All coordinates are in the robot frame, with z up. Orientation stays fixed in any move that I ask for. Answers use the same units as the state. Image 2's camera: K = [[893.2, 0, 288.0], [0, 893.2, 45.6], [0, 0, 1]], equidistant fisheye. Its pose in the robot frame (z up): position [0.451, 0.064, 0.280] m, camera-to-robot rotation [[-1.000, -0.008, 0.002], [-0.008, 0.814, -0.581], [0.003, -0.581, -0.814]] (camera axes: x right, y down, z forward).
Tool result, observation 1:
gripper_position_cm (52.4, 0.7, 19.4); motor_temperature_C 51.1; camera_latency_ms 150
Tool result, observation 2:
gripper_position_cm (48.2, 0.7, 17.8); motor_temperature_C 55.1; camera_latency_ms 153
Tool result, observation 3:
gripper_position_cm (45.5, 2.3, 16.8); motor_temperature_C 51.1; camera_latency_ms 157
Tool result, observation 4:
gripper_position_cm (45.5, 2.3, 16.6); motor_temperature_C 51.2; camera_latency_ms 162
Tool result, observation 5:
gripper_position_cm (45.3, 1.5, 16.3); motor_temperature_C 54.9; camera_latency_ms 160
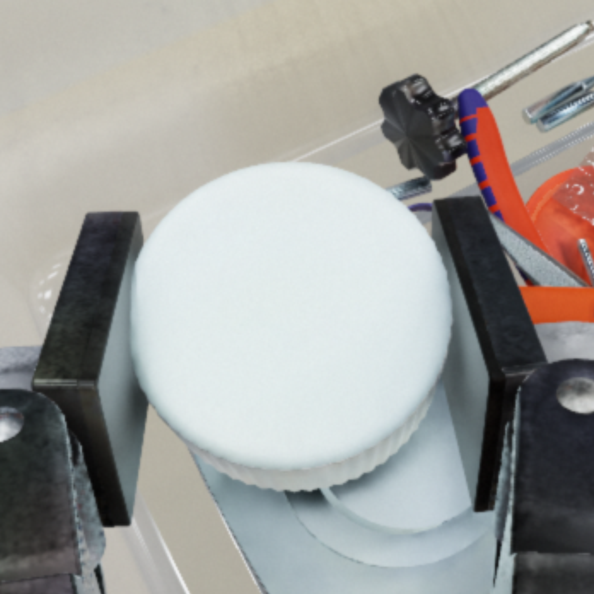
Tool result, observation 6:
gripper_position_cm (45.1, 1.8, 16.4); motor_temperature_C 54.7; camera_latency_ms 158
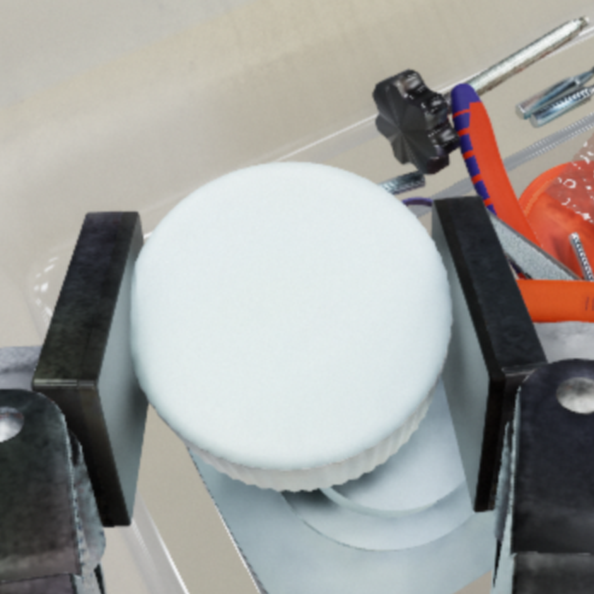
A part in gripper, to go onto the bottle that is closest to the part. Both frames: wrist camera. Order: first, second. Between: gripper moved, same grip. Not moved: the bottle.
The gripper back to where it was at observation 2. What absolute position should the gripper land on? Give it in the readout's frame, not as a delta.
(48.2, 0.7, 17.8)
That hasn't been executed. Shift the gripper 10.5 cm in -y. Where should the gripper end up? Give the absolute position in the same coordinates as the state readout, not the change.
(45.1, -8.7, 16.4)
